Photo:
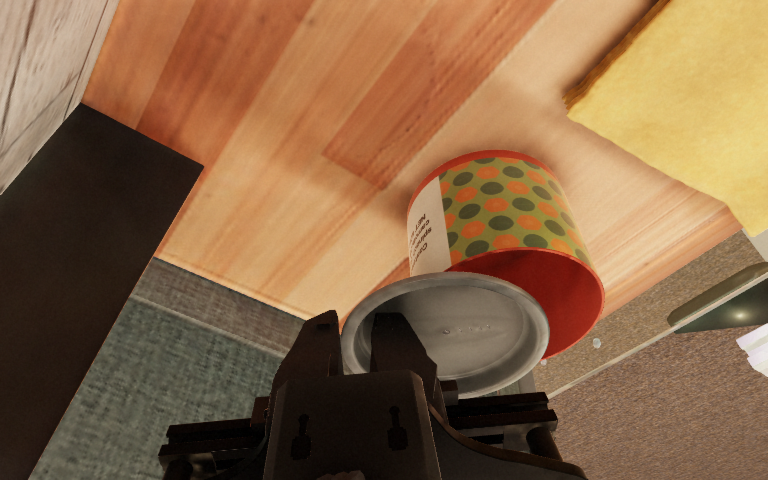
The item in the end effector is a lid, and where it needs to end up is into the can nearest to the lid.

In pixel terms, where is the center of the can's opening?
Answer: (507, 315)
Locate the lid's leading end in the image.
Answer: (442, 330)
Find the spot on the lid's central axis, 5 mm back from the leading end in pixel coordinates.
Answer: (443, 342)
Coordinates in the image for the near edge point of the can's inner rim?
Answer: (500, 251)
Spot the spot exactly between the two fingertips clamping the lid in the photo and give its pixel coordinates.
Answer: (356, 337)
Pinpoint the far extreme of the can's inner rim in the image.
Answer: (512, 366)
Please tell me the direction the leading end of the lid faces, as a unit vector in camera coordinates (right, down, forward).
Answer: [0.00, -0.68, 0.73]
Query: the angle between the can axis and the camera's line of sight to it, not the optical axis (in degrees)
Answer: 52°
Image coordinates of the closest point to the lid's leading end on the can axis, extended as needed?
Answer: (510, 329)
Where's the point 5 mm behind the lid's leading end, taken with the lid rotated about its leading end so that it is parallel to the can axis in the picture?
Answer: (443, 342)
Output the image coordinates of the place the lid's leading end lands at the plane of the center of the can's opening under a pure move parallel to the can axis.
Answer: (440, 316)
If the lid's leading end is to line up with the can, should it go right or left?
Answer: Right
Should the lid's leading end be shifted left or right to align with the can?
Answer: Right
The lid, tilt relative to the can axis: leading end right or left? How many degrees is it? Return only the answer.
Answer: 0°
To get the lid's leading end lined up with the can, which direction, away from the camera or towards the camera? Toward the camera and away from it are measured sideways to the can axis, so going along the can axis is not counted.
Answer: Away
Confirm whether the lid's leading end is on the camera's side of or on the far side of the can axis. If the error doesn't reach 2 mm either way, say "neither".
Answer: Camera's side
